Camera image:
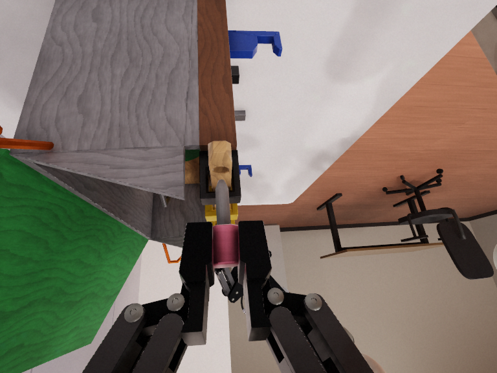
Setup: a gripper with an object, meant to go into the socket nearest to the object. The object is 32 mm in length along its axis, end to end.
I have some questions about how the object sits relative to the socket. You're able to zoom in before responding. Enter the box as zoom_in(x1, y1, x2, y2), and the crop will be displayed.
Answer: zoom_in(170, 150, 300, 280)
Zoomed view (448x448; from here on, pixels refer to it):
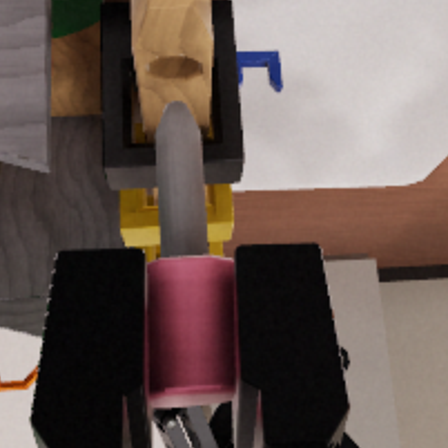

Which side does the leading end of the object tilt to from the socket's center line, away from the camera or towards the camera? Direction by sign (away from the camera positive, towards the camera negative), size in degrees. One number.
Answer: 1

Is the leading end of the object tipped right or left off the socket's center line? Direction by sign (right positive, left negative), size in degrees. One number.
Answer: 0

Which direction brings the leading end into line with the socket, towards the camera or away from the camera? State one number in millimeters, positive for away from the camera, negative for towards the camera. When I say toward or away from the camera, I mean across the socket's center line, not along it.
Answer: 2.4
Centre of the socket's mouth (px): x=173, y=69
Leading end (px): x=176, y=103
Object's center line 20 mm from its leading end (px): x=186, y=279
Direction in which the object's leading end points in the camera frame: [-0.09, -0.92, 0.38]
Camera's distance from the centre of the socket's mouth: 10.2 cm
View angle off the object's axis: 66°
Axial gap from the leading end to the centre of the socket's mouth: 5.4 mm
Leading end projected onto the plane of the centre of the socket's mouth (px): x=173, y=60
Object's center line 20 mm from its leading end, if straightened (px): x=184, y=280
